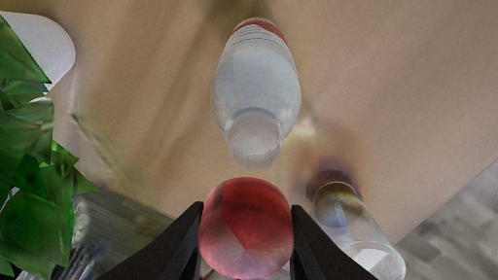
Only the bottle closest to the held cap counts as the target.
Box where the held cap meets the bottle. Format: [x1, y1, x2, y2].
[130, 70, 340, 280]
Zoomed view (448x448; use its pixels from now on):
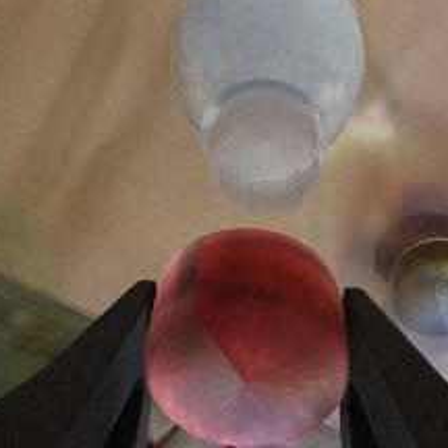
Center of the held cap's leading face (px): (249, 305)
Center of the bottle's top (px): (263, 169)
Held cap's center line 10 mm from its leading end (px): (248, 347)
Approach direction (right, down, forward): [0.03, -0.49, 0.87]
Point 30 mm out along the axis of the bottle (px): (261, 250)
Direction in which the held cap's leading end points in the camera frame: [0.02, -0.48, 0.88]
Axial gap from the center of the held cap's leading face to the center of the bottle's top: 44 mm
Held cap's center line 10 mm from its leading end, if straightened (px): (247, 348)
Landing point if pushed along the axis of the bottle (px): (255, 172)

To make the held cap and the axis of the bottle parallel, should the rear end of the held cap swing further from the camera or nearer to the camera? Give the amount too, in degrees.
1 degree further
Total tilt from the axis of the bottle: 1 degree
